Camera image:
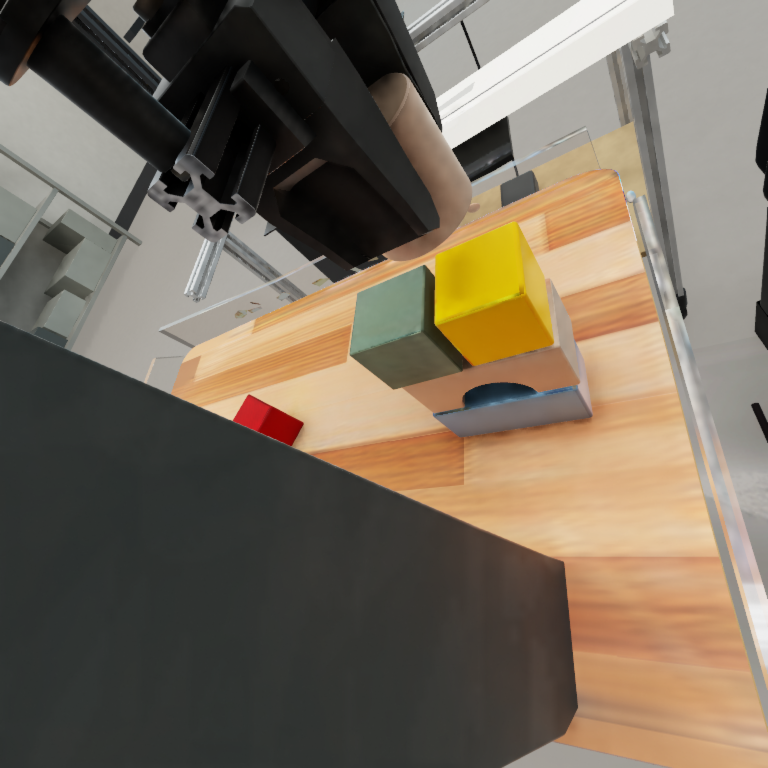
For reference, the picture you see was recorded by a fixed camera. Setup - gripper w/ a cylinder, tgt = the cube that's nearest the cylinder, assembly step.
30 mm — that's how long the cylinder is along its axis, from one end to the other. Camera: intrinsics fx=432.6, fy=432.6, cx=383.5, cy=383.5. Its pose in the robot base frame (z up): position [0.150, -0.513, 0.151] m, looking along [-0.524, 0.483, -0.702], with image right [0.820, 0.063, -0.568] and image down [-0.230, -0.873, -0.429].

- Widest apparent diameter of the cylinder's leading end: 114 px
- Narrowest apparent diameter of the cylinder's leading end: 61 px
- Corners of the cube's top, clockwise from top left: [433, 254], [515, 217], [525, 293], [432, 325]
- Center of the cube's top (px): [474, 271]

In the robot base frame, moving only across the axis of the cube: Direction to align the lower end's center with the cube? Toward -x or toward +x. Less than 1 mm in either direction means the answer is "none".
+x

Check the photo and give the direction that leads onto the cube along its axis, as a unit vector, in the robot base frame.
[0.00, 0.00, -1.00]
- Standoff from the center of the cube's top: 25 mm
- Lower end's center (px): [423, 217]
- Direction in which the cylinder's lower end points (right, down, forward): [0.58, 0.42, 0.70]
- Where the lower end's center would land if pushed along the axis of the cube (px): [464, 274]

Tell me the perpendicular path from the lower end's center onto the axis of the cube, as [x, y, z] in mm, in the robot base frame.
[3.2, -0.4, 0.0]

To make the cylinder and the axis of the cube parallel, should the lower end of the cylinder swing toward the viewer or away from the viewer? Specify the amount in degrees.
0 deg

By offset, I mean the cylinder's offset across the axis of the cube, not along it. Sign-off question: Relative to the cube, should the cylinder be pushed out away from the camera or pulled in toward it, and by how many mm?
In toward the camera, 2 mm
